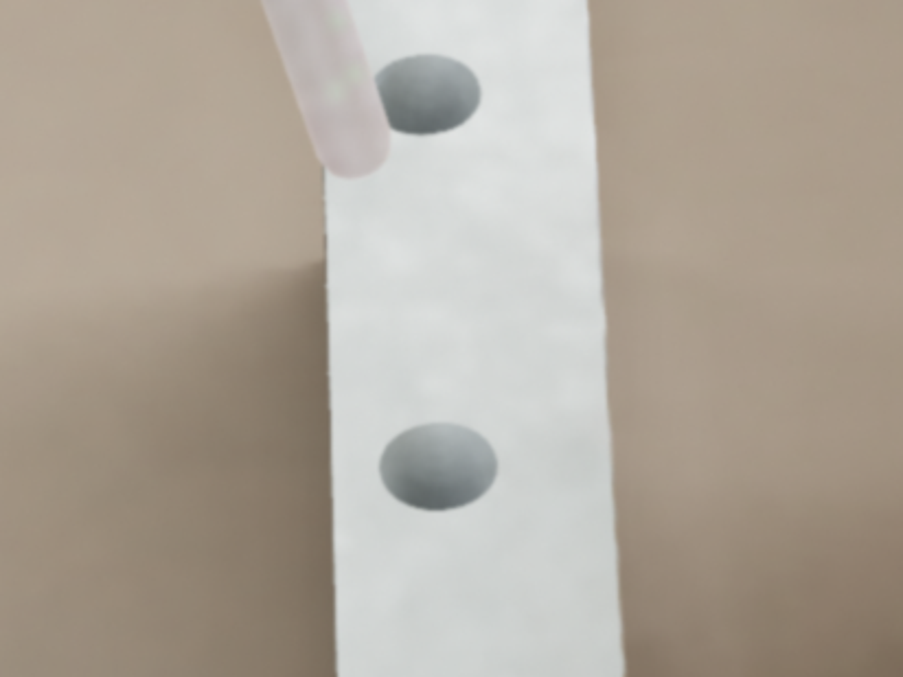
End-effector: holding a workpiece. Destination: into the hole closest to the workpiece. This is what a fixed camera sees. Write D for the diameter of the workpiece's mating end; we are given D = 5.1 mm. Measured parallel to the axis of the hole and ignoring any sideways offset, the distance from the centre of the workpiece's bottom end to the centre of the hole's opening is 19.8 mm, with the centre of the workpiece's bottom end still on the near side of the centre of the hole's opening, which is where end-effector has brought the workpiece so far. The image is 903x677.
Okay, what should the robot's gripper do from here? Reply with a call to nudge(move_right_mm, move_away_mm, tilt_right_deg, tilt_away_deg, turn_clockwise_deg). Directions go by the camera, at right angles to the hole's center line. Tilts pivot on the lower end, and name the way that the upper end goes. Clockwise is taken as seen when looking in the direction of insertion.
nudge(4.3, -7.7, 13, -6, 0)

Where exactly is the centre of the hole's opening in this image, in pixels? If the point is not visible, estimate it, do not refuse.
(438, 466)

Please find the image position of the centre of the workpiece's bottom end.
(361, 166)

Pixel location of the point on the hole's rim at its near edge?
(439, 510)

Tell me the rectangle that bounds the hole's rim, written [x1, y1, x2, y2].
[379, 422, 497, 510]

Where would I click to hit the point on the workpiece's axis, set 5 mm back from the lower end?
(341, 106)

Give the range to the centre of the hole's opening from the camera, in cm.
45.8 cm

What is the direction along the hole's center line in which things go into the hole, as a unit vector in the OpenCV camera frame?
[0.12, 0.61, 0.79]

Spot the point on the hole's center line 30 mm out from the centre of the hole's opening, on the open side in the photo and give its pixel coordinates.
(430, 136)

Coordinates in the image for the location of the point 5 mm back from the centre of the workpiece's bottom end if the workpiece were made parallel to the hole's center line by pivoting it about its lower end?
(359, 109)

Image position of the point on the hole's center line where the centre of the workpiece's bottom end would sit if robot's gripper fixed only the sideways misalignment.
(433, 252)

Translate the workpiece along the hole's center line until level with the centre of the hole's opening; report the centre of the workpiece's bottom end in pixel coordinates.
(369, 380)
